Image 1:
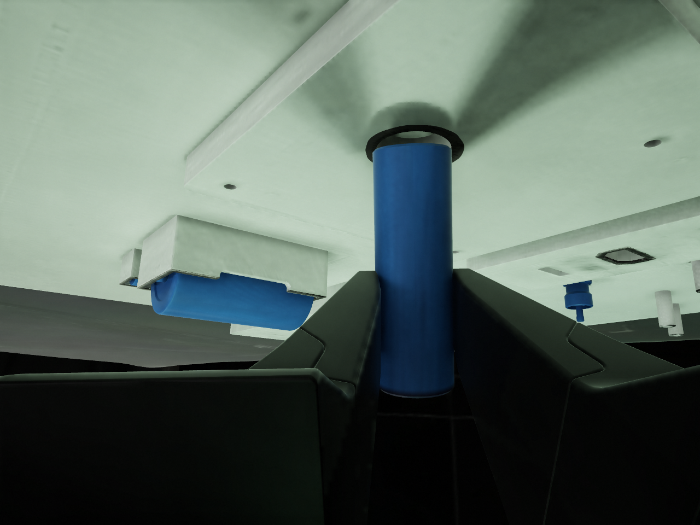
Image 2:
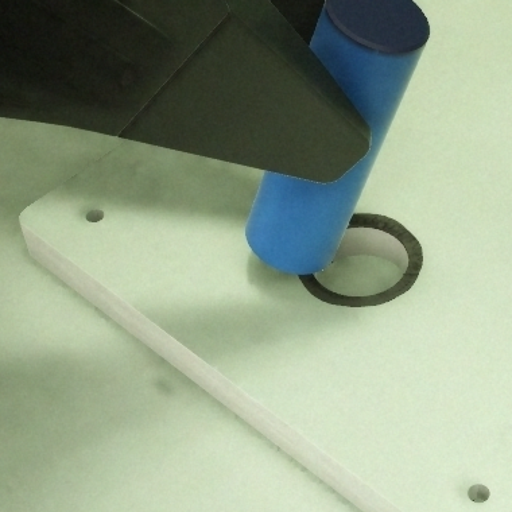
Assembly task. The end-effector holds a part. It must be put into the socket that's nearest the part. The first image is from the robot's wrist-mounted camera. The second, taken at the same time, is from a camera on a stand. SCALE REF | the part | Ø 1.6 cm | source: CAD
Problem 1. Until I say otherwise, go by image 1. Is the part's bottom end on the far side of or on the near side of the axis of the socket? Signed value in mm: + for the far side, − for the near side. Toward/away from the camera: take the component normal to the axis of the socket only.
-12
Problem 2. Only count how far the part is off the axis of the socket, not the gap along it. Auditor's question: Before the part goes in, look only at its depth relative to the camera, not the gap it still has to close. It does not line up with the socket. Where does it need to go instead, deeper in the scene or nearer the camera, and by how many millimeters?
Deeper in the scene, 12 mm
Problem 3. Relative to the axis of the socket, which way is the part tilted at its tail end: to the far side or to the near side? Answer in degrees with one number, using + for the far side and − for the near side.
+20
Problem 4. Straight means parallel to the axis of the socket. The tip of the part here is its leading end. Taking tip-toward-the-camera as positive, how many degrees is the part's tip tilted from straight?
20 degrees
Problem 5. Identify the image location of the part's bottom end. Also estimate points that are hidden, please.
(411, 149)
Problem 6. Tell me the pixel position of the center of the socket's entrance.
(413, 150)
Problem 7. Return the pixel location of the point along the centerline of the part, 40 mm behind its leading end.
(414, 342)
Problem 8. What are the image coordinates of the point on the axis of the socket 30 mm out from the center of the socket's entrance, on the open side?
(415, 278)
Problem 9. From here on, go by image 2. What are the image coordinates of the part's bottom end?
(290, 240)
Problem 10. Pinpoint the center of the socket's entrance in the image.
(359, 259)
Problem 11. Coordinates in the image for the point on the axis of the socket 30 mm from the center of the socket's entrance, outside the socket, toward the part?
(351, 129)
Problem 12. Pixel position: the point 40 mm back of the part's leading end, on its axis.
(360, 62)
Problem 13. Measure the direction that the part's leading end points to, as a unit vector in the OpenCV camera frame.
[-0.31, 0.63, 0.71]
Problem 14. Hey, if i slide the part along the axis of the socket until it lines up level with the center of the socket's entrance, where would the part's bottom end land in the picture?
(292, 264)
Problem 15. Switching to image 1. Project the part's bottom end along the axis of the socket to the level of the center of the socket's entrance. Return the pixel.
(411, 123)
